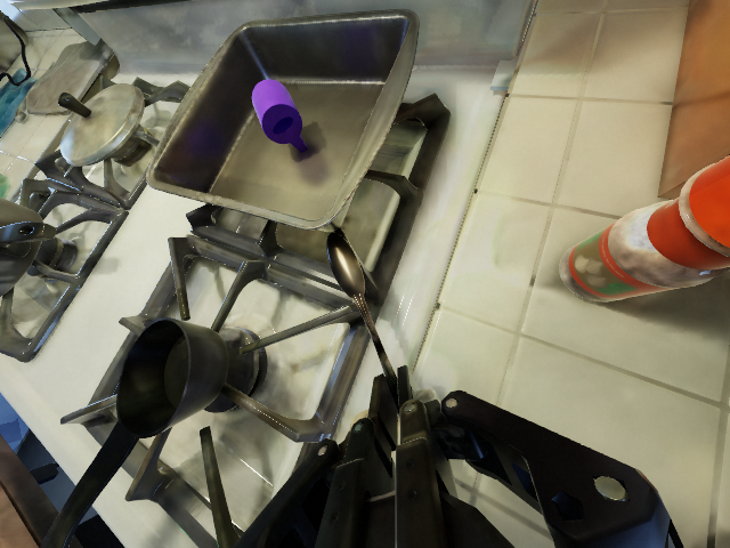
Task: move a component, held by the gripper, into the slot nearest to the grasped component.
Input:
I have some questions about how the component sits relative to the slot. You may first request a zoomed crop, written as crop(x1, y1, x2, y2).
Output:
crop(200, 60, 460, 320)
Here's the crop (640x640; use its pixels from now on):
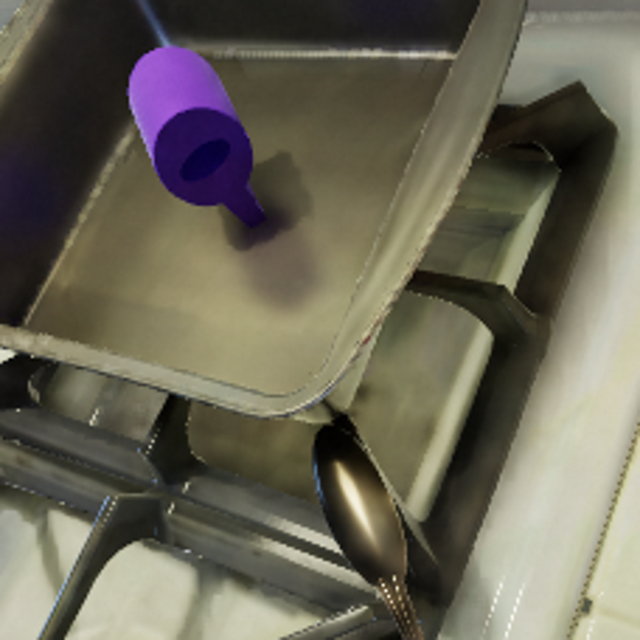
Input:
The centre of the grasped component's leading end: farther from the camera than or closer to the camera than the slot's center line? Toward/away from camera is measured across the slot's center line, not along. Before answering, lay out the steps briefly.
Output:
Leading end at x=323, y=426, slot at x=205, y=160
Gap along the axis ≈ 121.1 mm
Pushed straight in, it lands at x=216, y=186
Its miss has a component of 28.3 px farther from the camera
Scale that way ≈ 2.6 px/mm
Offset = 28.3 / 2.6 = 10.9 mm
So: Farther
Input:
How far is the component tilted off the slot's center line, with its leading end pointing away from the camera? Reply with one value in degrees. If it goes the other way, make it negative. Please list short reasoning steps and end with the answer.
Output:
If it were straight, the component would be seen about 58° from end-on
It's seen about 61° from end-on
Its back end leans 61 - 58 = 3° farther from the camera, so its leading end points closer to the camera
So: -3
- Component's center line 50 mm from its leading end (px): x=382, y=563
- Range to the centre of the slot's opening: 26.5 cm
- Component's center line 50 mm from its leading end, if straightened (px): x=382, y=560
